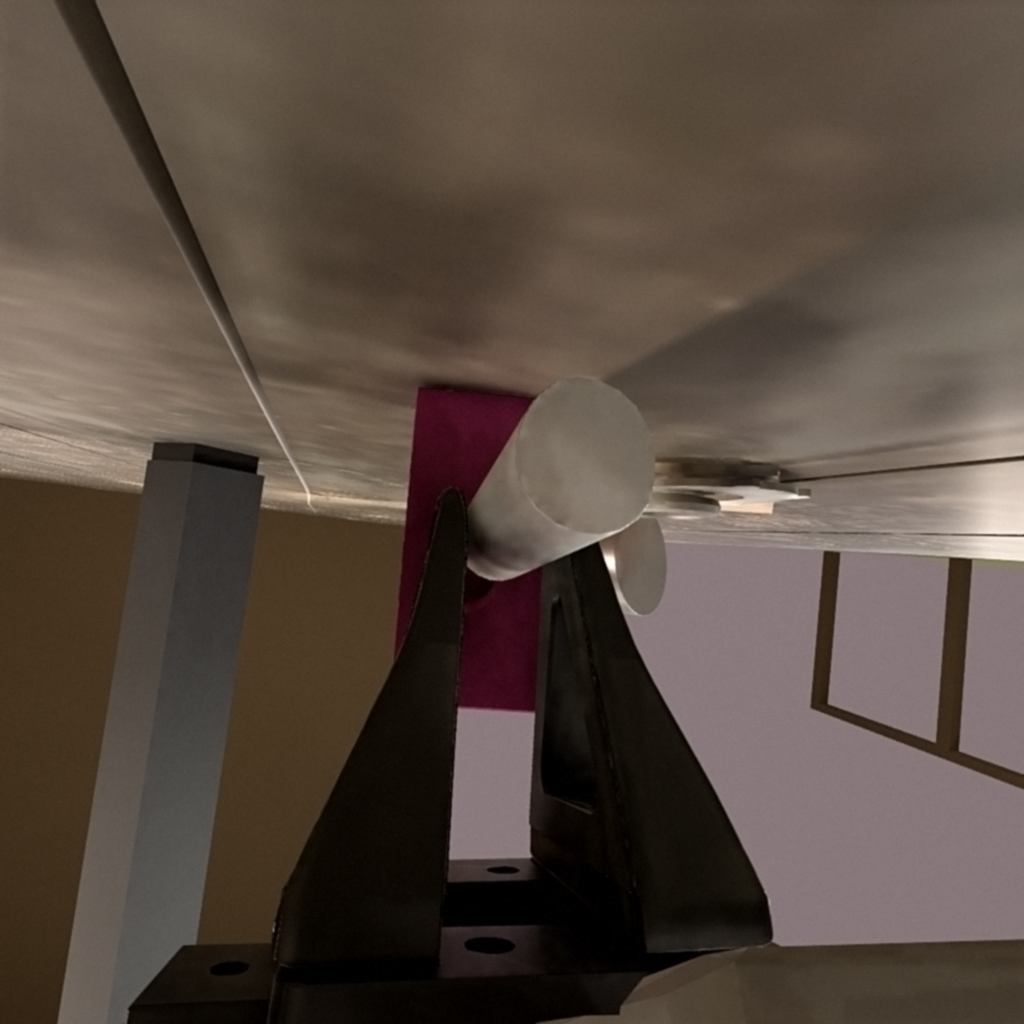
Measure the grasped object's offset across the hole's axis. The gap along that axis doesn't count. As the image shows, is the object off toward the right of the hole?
Yes
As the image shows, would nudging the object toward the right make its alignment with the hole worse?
Yes
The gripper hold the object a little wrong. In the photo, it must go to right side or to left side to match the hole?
Left side
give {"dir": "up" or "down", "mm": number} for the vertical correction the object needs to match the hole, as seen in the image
{"dir": "down", "mm": 9}
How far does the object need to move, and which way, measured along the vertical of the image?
9 mm toward the bottom
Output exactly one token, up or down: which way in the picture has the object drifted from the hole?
up
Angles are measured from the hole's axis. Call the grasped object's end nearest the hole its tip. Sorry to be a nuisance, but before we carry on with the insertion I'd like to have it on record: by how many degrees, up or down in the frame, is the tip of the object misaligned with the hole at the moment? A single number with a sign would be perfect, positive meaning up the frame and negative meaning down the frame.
-9°
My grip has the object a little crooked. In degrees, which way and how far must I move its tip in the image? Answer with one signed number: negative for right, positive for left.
-10°
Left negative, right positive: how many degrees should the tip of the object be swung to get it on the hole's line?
10°
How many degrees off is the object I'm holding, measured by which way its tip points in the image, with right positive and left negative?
-10°
